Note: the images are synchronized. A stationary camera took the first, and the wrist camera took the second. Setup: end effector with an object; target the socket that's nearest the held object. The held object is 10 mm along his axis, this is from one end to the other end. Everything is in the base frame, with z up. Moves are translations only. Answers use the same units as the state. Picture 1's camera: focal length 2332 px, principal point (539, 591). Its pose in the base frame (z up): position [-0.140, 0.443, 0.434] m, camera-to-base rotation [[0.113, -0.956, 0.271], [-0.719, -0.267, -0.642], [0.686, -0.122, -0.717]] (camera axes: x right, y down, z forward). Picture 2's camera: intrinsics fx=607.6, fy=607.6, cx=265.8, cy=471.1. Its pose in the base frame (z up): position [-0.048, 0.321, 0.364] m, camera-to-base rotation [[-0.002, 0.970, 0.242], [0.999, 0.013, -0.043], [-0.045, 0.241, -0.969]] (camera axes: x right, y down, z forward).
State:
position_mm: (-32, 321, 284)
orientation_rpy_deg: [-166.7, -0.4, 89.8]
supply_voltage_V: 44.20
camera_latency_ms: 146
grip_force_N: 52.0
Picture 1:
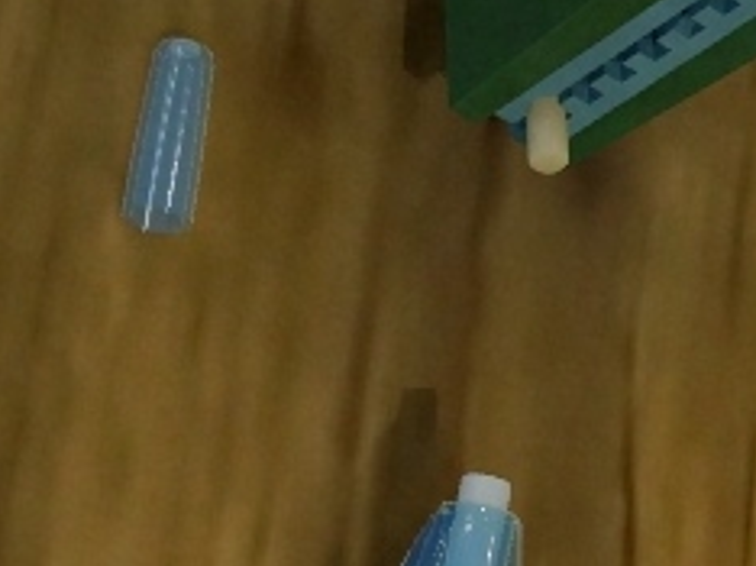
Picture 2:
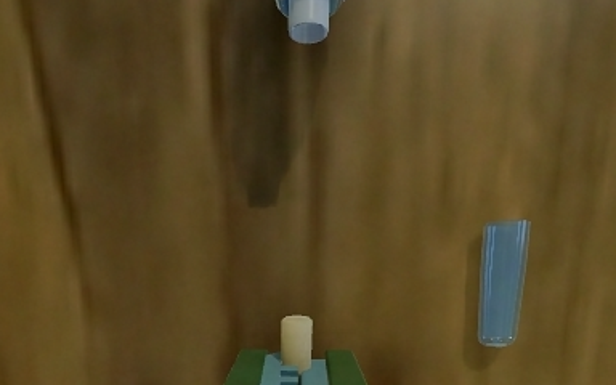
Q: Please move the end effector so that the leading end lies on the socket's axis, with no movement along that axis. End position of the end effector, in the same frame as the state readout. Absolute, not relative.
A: (-32, 322, 285)
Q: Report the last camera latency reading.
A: 146 ms
